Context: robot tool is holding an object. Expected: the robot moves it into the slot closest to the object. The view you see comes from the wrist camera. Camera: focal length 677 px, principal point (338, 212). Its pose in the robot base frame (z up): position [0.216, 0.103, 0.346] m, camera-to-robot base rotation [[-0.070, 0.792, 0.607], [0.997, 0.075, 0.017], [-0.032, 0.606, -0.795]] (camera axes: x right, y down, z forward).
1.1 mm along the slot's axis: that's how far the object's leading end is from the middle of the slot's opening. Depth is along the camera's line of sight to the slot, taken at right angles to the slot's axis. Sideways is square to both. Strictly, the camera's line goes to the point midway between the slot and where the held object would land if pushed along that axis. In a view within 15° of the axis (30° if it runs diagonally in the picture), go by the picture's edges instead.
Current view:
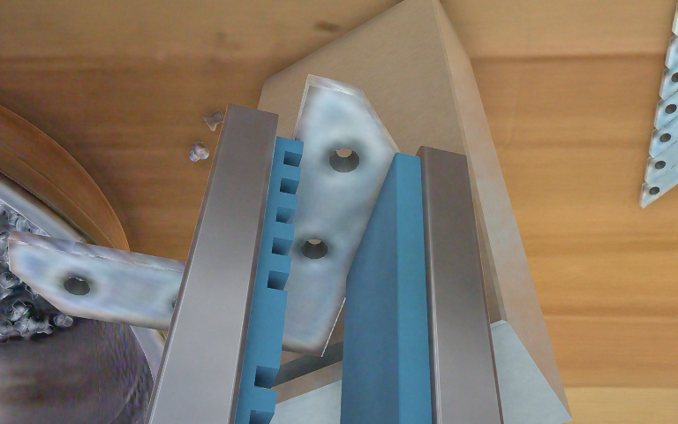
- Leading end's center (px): (322, 352)
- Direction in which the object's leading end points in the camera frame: [0.50, 0.66, 0.56]
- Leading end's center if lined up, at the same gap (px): (321, 353)
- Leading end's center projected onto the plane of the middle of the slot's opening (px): (325, 356)

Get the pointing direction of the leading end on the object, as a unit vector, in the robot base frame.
[0.83, 0.56, -0.06]

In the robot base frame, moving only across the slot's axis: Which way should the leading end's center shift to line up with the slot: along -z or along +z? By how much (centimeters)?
-z, 0.01 cm

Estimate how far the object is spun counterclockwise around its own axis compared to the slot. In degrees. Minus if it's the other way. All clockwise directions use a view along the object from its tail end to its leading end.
1

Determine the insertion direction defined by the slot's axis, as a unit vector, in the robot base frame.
[0.81, 0.58, 0.00]

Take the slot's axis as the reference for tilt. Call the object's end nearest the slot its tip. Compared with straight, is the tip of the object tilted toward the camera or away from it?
The tip is tilted 4° away from the camera.

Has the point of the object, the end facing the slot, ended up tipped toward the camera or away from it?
Away from it

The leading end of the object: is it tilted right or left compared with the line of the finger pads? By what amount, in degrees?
Right, 45°
